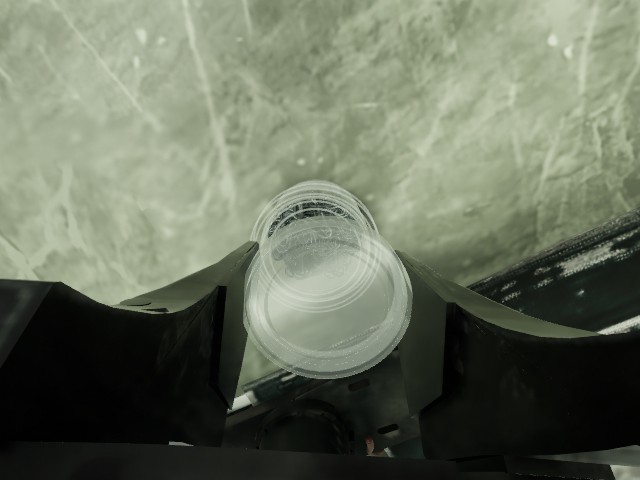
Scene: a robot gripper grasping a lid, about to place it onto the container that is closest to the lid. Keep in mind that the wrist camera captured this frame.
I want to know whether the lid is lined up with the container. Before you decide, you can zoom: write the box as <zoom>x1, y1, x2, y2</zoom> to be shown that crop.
<zoom>220, 150, 470, 400</zoom>
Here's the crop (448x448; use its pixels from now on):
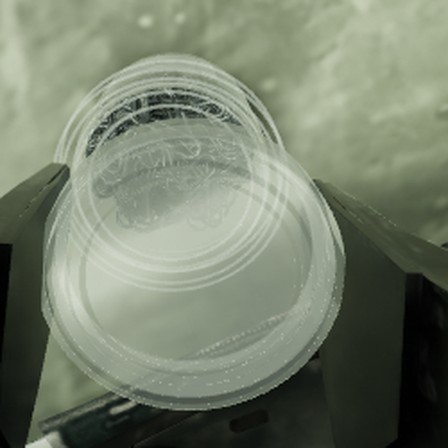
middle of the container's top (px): (170, 186)
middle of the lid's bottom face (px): (189, 254)
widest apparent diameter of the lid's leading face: 283 px
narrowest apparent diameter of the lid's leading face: 256 px
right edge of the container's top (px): (269, 186)
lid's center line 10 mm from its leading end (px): (190, 277)
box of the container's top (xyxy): [73, 90, 268, 274]
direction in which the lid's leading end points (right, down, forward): [0.00, -0.30, 0.95]
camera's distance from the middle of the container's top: 15.2 cm
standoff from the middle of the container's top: 28 mm
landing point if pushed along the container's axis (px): (187, 204)
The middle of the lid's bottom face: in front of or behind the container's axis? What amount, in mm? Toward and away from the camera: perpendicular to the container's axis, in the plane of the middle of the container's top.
5 mm behind
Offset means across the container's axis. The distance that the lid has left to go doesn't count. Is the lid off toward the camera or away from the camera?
away from the camera
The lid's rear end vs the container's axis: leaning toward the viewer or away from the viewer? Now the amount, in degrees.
0°
